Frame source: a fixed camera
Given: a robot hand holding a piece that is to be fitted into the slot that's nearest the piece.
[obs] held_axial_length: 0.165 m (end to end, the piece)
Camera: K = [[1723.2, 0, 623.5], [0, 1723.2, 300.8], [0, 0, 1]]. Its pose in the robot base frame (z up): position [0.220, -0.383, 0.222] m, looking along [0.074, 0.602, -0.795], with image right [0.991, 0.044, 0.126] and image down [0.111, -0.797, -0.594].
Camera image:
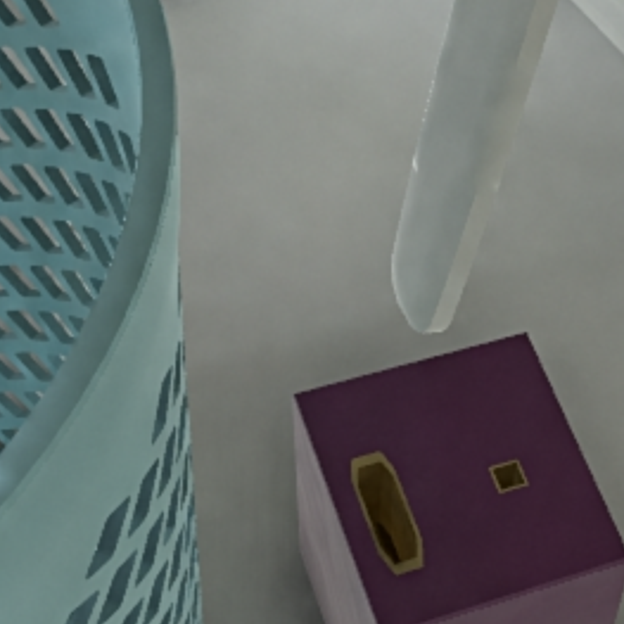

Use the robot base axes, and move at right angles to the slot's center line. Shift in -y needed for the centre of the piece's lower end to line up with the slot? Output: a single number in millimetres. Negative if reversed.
-0.9
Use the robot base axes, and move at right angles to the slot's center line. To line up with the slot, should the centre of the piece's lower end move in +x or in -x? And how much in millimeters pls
-x, 1.7 mm
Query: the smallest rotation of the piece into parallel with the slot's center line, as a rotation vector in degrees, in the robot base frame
[16, -10, 0]
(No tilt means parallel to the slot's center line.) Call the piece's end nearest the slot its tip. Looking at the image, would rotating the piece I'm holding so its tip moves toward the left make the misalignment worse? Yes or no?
Yes
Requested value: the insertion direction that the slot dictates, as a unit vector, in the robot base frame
[0.00, 0.00, -1.00]
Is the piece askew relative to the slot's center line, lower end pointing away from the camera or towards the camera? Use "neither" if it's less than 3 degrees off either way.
towards
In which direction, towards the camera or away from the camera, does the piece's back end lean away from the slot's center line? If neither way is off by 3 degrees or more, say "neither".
away
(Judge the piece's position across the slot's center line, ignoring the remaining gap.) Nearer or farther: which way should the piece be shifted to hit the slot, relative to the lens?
Farther
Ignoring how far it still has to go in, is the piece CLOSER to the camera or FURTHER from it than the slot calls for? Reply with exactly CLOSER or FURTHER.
CLOSER
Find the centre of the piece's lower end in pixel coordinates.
(413, 313)
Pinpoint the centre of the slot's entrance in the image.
(387, 511)
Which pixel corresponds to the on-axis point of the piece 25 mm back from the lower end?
(487, 59)
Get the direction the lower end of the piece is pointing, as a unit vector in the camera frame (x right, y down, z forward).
[-0.29, 0.76, 0.58]
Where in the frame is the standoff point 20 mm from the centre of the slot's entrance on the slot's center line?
(390, 402)
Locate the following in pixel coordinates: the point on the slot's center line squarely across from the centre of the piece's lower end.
(394, 302)
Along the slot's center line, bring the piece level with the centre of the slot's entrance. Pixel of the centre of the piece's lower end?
(403, 521)
